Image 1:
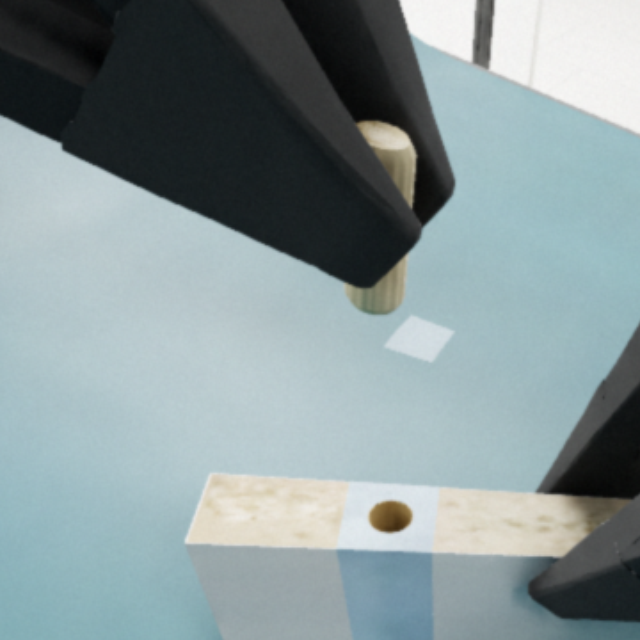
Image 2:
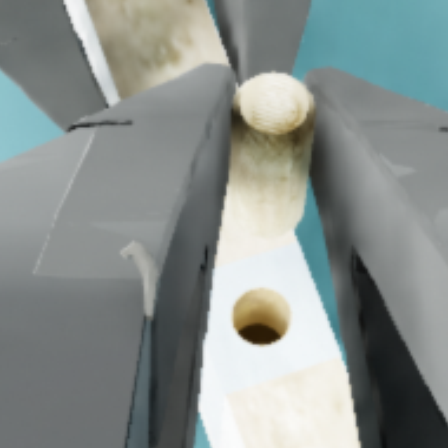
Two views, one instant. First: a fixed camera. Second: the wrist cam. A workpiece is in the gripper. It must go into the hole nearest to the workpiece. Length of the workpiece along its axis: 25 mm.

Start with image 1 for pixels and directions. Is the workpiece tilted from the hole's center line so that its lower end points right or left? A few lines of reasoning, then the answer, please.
Lower end at (374, 300)
20 mm back along its center line: (380, 172)
If it were straight, that would be at (369, 167)
The difference has a component of 10.4 px right
At about 8.77 px/mm, that's 10.4 / 8.77 = 1.2 mm
Its top leans asin(1.2 / 20) = 3° that way, so its lower end points left
So: left

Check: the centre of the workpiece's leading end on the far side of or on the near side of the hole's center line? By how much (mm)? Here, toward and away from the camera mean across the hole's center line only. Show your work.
Image 1: lower end at (374, 300), hole at (390, 516)
Image 2: lower end at (265, 209), hole at (261, 316)
Let g be the gap along the axis, d the offset away from image 1's camera, and s the offset to the right in image 1
s ≈ -1.6 mm
In image 1 it looks 31.4 mm out along the axis: 0.62 g + 0.79 d + 0.01 s = 31.4
In image 2 it looks 11.3 mm out along the axis: 0.28 g - 0.52 d + 0.81 s = 11.3
Solving: g = 48.4 mm, d = 1.8 mm
So: far side, 1.8 mm

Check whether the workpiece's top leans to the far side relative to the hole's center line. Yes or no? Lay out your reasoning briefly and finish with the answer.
If it were straight, the workpiece would be seen about 54° from end-on
It's seen about 52° from end-on
Its top leans 54 - 52 = 2° to the near side, so its lower end points to the far side
So: no
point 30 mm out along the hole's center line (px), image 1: (388, 403)
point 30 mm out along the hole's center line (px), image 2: (268, 244)
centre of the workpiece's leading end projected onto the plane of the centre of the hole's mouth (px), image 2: (254, 333)
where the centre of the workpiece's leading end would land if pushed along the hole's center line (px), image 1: (381, 509)
